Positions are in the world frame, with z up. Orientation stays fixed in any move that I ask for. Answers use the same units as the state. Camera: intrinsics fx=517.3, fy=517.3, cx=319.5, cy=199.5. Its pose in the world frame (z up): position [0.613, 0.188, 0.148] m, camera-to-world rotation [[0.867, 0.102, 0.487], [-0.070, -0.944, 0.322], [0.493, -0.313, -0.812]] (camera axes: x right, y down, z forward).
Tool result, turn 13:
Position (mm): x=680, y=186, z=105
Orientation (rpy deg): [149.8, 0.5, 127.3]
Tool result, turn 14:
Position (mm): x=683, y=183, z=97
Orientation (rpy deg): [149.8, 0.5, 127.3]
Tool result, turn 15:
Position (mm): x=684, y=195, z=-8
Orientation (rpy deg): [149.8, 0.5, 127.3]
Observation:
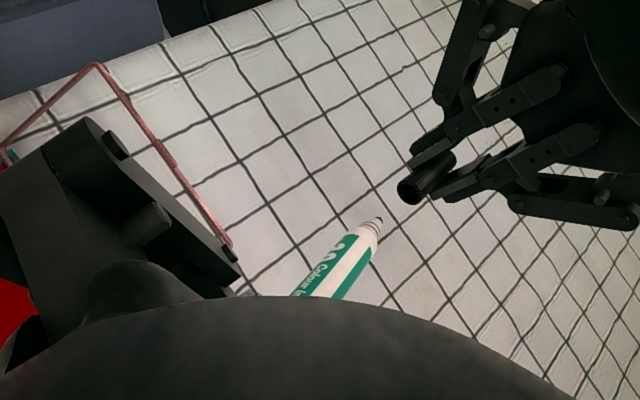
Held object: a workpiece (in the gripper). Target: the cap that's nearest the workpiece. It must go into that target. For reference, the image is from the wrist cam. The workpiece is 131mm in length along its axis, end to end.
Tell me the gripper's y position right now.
195
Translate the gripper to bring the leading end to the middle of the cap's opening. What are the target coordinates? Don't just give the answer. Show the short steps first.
Now at x=684, y=195, z=-8
Move by x=25, y=19, z=-5
x: 684 + 25 = 709
y: 195 + 19 = 214
z: -8 - 5 = -13
Answer: x=709, y=214, z=-13
